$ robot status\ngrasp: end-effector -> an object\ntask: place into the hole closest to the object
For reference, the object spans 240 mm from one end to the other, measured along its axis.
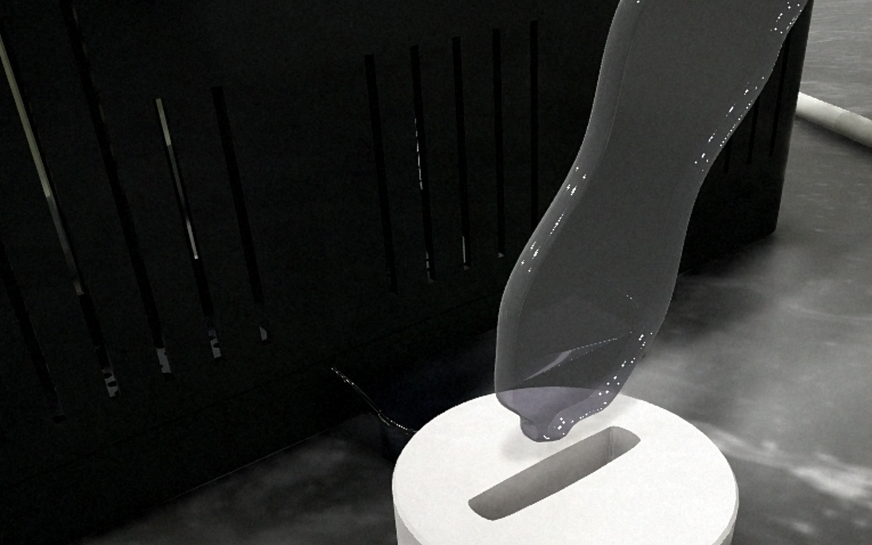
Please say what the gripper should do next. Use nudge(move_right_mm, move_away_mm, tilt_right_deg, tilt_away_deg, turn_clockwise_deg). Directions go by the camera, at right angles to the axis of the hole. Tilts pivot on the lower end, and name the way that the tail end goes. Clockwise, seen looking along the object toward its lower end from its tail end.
nudge(2.5, -3.6, -20, -13, 0)
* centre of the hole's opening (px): (558, 470)
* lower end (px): (539, 439)
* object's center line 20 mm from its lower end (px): (602, 291)
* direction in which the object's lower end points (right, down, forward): [-0.29, 0.86, 0.41]
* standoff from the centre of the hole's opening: 2.1 mm
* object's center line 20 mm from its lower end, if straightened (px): (543, 293)
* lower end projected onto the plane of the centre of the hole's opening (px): (539, 453)
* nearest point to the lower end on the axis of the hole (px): (559, 457)
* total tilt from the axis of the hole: 23°
